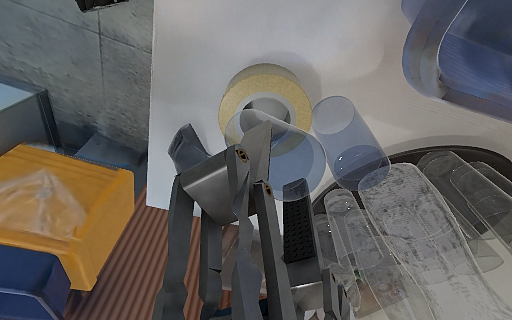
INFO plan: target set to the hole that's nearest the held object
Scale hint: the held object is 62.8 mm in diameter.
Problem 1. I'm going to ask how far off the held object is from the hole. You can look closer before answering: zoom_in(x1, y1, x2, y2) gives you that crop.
zoom_in(170, 70, 360, 260)
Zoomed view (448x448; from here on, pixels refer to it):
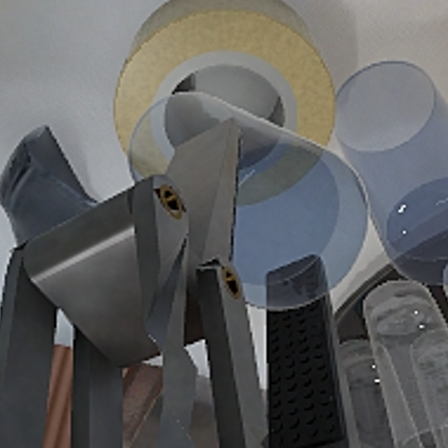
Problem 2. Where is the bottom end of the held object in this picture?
(187, 153)
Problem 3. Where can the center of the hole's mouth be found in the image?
(223, 122)
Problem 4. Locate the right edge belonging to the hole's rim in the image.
(284, 124)
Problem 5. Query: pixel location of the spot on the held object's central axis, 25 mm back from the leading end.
(202, 164)
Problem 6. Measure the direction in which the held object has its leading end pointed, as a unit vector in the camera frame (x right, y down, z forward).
[-0.29, -0.31, 0.91]
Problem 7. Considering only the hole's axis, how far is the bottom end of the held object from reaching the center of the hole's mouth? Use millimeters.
Can't tell exactly at this size: about 0 to 21 mm. A closer look would settle it.
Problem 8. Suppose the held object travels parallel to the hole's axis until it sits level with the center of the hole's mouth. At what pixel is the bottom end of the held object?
(189, 135)
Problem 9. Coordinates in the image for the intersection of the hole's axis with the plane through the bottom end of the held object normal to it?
(224, 139)
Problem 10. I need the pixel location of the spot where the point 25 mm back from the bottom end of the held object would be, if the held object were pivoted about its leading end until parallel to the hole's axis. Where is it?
(185, 181)
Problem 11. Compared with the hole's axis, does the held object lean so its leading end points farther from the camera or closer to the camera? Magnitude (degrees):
21.1° farther
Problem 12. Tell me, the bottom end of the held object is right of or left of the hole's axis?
left
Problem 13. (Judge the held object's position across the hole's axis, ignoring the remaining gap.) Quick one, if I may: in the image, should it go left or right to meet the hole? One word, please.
right
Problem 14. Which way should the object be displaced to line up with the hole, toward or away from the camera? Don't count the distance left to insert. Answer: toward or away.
toward
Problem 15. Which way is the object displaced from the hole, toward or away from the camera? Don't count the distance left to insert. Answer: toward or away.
away
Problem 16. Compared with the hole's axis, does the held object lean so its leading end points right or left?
left
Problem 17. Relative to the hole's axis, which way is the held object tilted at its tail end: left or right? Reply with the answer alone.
right
